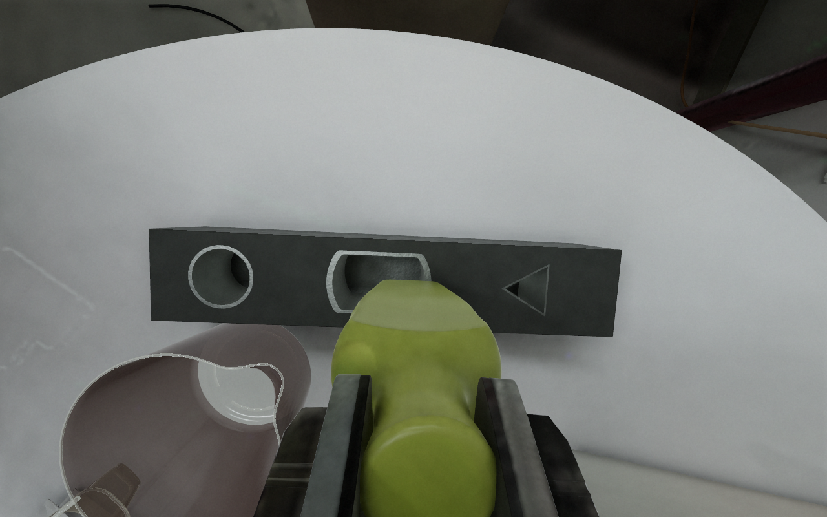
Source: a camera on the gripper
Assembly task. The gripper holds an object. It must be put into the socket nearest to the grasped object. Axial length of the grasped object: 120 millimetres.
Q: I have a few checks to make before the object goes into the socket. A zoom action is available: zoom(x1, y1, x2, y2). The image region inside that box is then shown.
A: zoom(260, 147, 630, 517)
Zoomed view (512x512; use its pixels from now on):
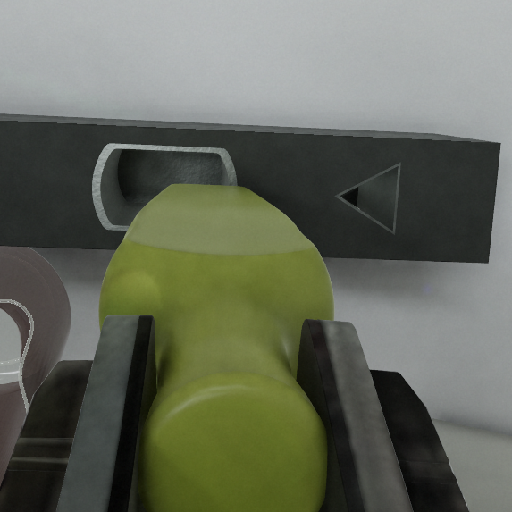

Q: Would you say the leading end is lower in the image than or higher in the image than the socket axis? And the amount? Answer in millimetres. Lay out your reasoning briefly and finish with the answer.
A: Leading end at [207, 217], socket at [165, 189]
Gap along the axis ≈ 2.1 mm
Pushed straight in, it lands at [206, 216]
Its miss has a component of 27.4 px toward the bottom of the picture
Scale that way ≈ 2.95 px/mm
Offset = 27.4 / 2.95 = 9.3 mm
Final answer: lower, 9.3 mm

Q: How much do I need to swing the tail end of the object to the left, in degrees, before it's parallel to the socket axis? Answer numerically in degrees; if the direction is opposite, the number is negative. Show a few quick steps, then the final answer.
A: Leading end at [207, 217]
50 mm back along its center line: [212, 265]
If it were straight, that would be at [212, 264]
The difference has a component of 0.3 px to the right
At about 4.22 px/mm, that's 0.3 / 4.22 = 0.1 mm
Its tail end leans asin(0.1 / 50) = 0° that way
Final answer: 0
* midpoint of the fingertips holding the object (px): [221, 372]
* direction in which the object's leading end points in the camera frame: [-0.04, -0.11, 0.99]
